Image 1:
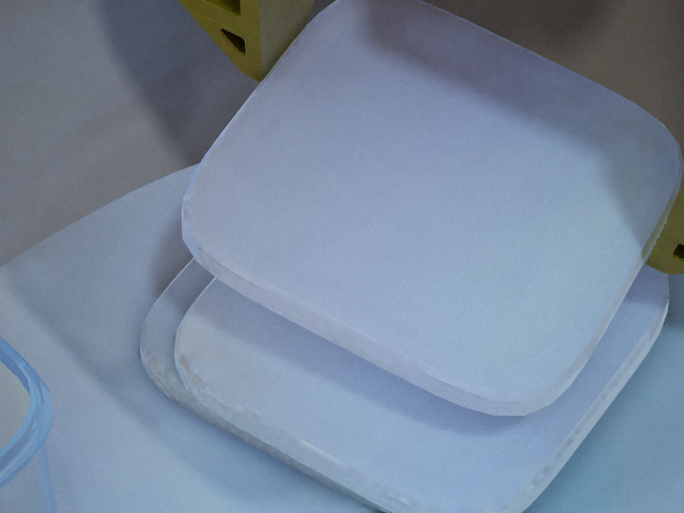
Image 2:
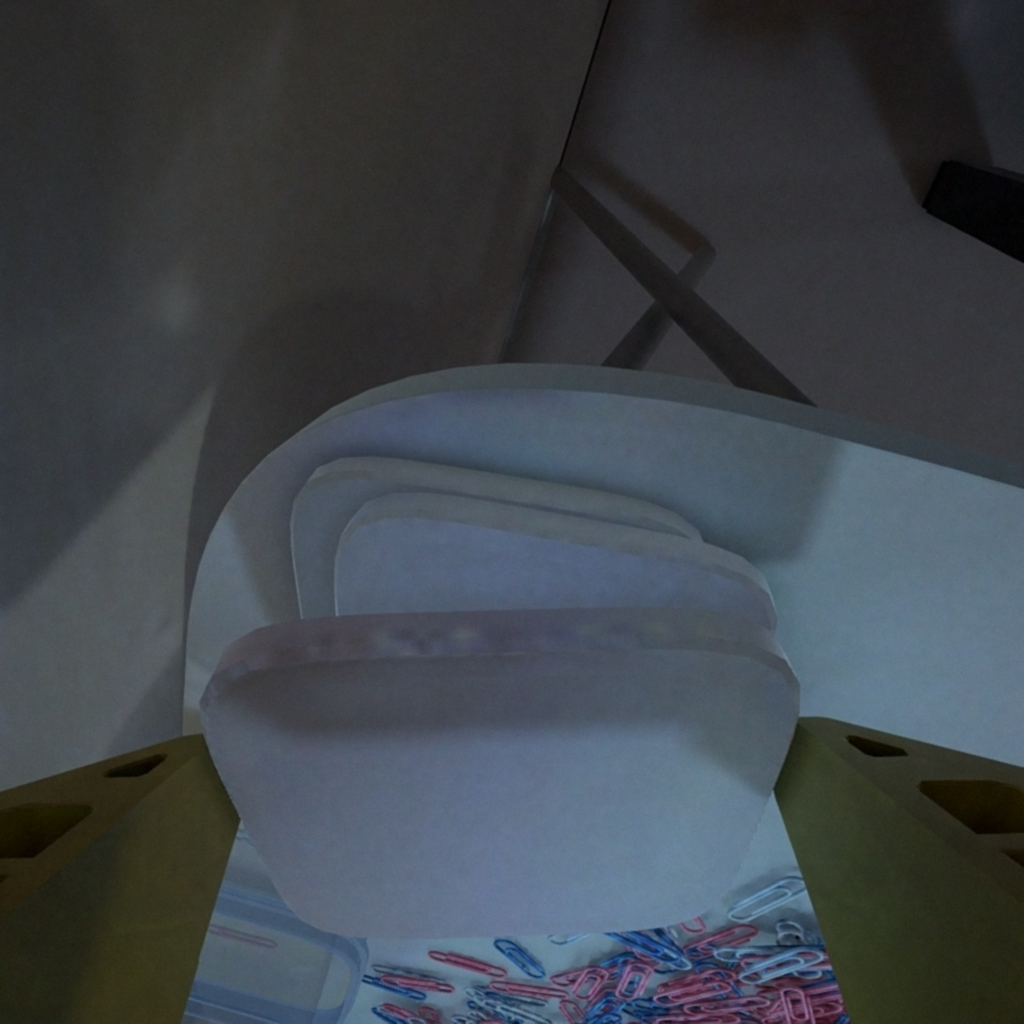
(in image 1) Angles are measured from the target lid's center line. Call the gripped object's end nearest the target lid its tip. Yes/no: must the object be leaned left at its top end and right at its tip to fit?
yes
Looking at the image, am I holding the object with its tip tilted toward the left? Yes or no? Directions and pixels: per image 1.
Yes
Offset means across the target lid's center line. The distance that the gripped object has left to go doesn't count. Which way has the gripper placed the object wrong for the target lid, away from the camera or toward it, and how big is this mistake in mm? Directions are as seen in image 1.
Away from the camera, 6.6 mm.
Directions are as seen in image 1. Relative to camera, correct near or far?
Near
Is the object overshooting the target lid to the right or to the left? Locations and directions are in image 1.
right
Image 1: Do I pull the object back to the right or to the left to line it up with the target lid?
left
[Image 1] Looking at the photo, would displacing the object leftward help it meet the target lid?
Yes
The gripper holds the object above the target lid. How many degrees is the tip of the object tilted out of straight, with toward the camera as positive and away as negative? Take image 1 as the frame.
-5°
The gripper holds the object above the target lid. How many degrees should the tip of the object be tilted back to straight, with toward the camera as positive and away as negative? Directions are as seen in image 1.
+5°
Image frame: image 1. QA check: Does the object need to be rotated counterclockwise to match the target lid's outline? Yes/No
No
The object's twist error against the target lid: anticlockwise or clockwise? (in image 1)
The twist error is anticlockwise.
